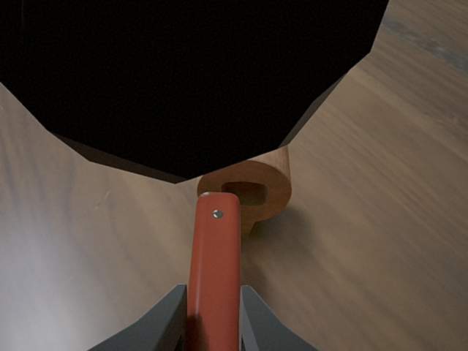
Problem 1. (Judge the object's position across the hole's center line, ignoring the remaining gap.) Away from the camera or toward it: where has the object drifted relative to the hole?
Toward it
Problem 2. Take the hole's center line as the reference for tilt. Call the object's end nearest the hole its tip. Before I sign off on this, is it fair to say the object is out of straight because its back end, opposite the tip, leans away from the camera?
No
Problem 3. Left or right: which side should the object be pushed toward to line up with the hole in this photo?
right
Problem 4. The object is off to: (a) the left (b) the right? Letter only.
a
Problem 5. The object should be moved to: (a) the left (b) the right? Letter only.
b
